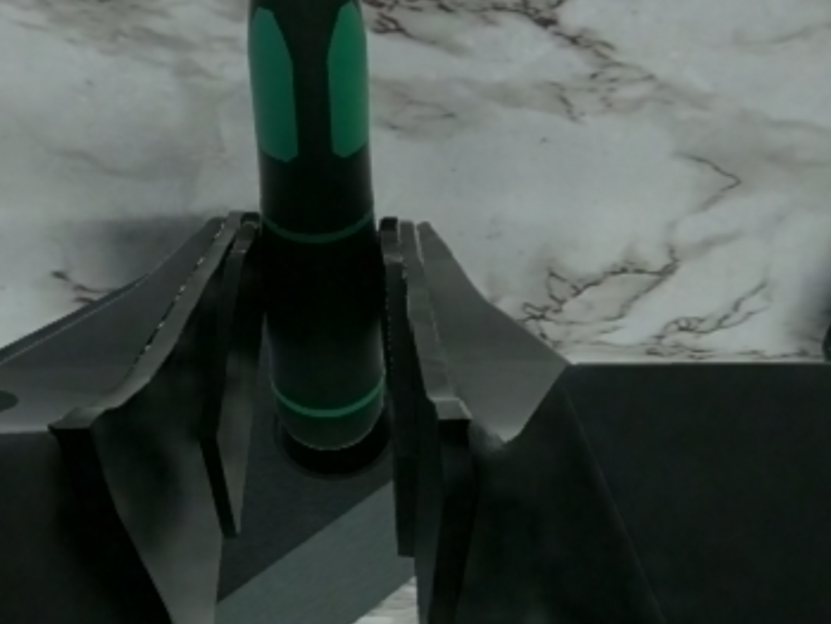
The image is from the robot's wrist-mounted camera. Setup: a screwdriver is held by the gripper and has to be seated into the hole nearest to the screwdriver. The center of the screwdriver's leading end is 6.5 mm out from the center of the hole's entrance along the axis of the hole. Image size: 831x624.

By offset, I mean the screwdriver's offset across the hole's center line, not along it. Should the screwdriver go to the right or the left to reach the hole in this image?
The right

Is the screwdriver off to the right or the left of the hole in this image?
The left

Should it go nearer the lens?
No

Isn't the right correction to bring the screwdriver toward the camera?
No

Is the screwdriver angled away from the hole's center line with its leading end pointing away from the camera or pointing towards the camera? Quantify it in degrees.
towards, 1°

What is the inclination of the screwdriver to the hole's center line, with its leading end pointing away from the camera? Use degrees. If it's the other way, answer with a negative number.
-1

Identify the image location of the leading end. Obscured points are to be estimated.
x=330, y=412

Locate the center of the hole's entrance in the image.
x=335, y=425

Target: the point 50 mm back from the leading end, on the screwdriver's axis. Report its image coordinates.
x=316, y=193

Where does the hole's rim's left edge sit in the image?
x=278, y=430

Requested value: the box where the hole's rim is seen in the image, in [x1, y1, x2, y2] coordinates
[278, 379, 391, 474]

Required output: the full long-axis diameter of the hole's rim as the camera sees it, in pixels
113 px

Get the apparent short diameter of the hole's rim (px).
94 px

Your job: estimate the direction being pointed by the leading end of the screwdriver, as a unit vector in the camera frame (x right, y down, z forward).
[0.01, 0.77, 0.64]

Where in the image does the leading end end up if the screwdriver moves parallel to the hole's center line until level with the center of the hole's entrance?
x=332, y=434
